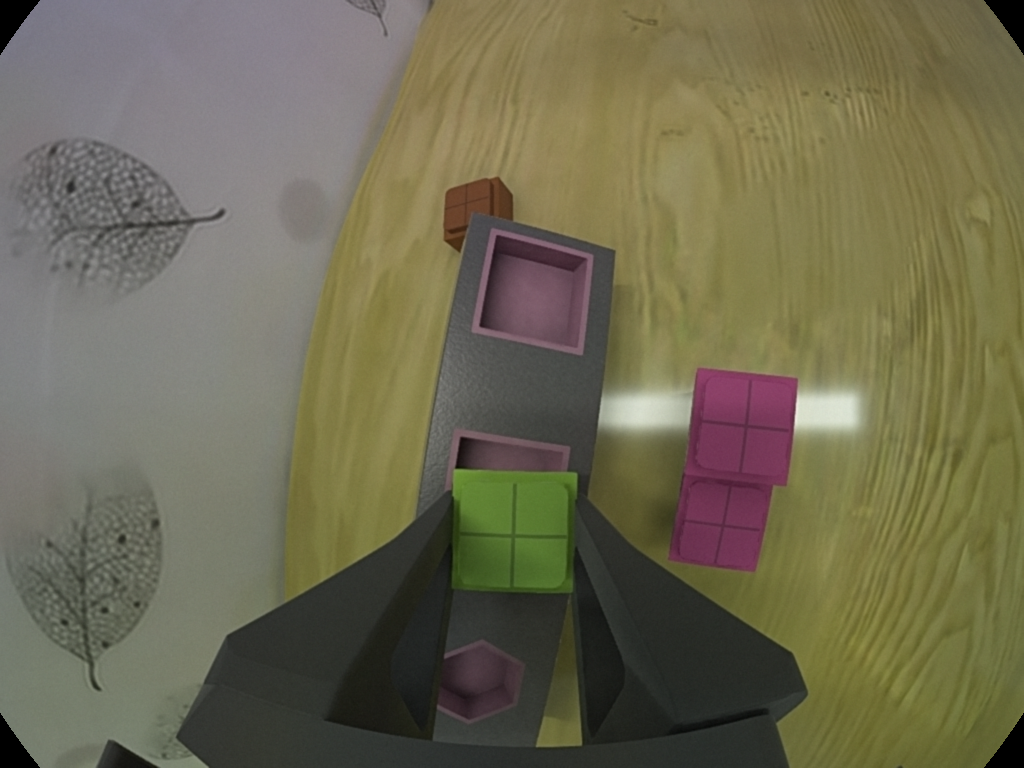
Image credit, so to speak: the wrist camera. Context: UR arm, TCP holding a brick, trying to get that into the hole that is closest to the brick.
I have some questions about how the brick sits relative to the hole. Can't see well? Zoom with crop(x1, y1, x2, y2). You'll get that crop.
crop(370, 400, 660, 690)
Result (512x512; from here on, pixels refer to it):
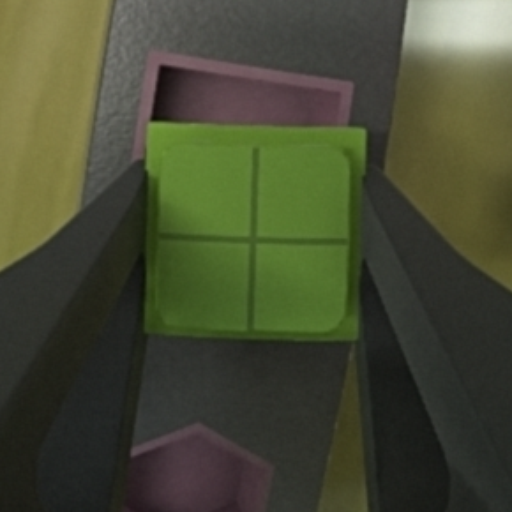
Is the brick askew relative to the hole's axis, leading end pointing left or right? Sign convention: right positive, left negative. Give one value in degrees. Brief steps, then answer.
Leading end at [254, 218]
20 mm back along its center line: [253, 235]
If it were straight, that would be at [287, 246]
The difference has a component of 33.0 px left
At about 6.79 px/mm, that's 33.0 / 6.79 = 4.9 mm
Its tail end leans asin(4.9 / 20) = 14° that way, so its leading end points right
Answer: 14
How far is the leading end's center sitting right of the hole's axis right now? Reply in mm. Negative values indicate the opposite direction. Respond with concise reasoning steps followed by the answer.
Leading end at [254, 218], hole at [238, 172]
Gap along the axis ≈ 11.5 mm
Pushed straight in, it lands at [240, 205]
Its miss has a component of 1.9 px right
Scale that way ≈ 5.33 px/mm
Offset = 1.9 / 5.33 = 0.4 mm
Answer: 0.4
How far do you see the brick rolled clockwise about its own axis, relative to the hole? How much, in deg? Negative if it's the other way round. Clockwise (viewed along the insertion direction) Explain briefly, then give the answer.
Across its leading end, its midline runs from [161, 214] to [348, 219]
Matched to the hole, that would run from [162, 203] to [347, 230]
So it's rolled about 7° counterclockwise
Answer: -7
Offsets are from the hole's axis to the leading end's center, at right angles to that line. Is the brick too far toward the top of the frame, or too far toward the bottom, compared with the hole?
Too far toward the bottom
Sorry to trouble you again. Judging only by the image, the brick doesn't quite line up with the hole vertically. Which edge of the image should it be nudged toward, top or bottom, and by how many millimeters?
Top, 6.3 mm
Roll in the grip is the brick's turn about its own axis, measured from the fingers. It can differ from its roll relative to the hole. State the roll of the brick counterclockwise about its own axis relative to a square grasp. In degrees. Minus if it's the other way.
0
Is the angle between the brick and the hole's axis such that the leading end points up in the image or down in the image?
down
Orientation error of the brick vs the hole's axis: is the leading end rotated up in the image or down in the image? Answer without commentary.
down
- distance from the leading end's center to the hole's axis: 6.3 mm
